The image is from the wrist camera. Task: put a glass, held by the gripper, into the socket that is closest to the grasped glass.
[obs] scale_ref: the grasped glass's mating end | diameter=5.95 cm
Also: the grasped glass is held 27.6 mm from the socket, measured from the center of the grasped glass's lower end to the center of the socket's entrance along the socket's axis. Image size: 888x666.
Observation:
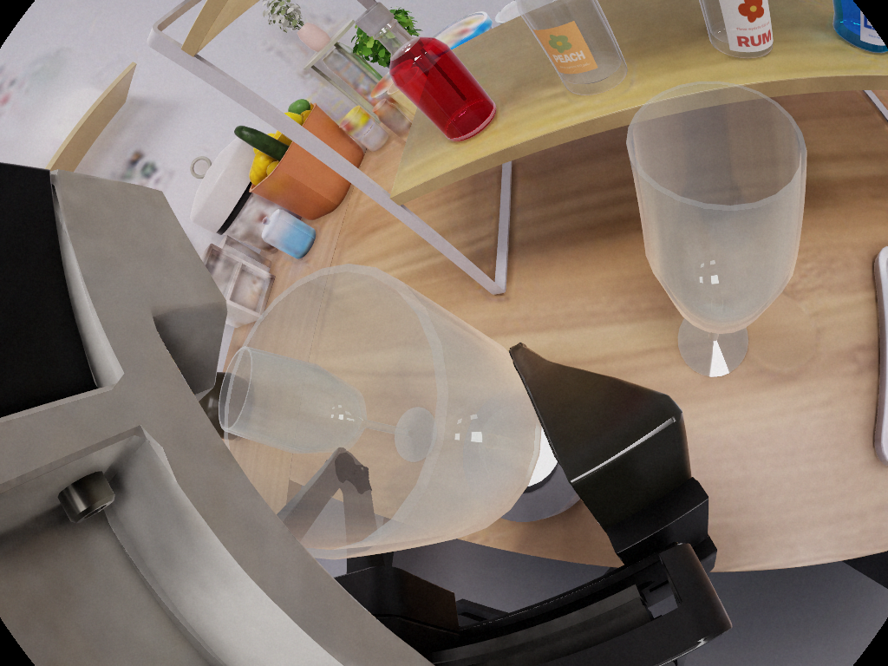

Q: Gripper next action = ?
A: Tilt the glass's back end 14 degrees away from the camera, pivoting on its leading end. Shift the glass 4.7 mm down in the image and 10.4 mm away from the camera. Then guide it straight in.
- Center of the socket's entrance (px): (521, 452)
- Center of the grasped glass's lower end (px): (518, 445)
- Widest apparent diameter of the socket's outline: 83 px
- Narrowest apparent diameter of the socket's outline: 75 px
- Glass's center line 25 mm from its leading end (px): (510, 444)
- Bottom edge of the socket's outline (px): (512, 492)
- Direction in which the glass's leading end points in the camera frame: [0.40, 0.32, 0.86]
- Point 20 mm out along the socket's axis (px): (509, 450)
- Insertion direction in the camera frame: [0.60, 0.34, 0.72]
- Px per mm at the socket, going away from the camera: 1.2
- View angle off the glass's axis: 12 degrees
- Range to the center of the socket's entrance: 28.9 cm
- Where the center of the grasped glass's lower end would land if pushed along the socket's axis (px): (534, 448)
